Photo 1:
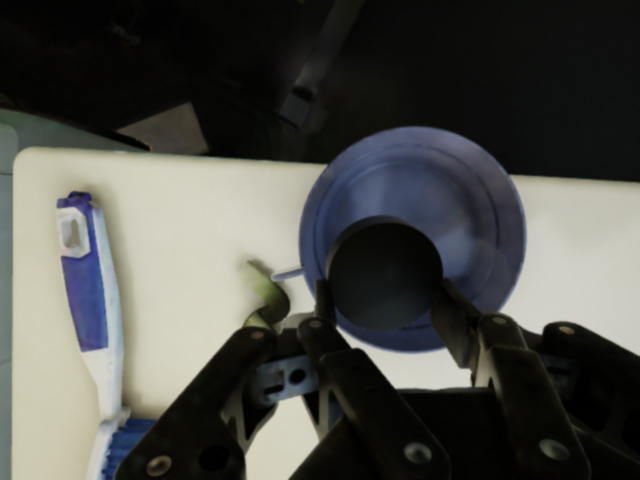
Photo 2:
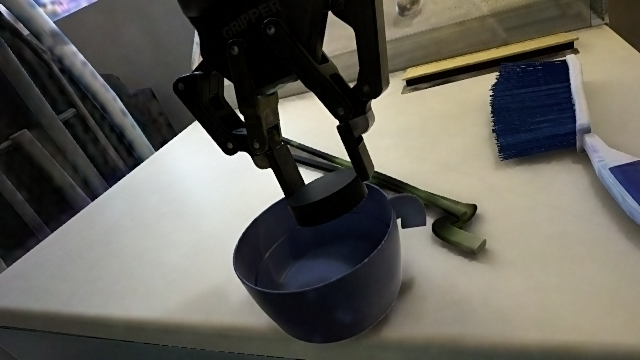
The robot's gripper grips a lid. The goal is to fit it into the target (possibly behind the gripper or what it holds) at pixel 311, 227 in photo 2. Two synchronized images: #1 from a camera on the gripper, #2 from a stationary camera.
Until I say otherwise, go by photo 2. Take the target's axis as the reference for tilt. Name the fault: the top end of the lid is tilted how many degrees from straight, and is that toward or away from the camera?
14.0 degrees away from the camera
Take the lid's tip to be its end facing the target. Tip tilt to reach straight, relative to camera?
14.0° away from the camera.
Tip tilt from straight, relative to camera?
14.0° toward the camera.
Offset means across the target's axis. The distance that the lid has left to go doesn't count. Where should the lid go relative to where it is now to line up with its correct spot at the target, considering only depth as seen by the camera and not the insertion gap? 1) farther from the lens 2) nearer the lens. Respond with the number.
2
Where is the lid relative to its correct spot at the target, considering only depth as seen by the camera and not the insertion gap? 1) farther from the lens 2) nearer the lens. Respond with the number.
1
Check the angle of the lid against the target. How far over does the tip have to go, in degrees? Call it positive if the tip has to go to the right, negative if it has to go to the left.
-3.9°
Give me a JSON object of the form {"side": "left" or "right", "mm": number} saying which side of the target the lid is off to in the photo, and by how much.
{"side": "right", "mm": 17.2}
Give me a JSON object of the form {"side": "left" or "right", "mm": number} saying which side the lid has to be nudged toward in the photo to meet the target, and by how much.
{"side": "left", "mm": 17.2}
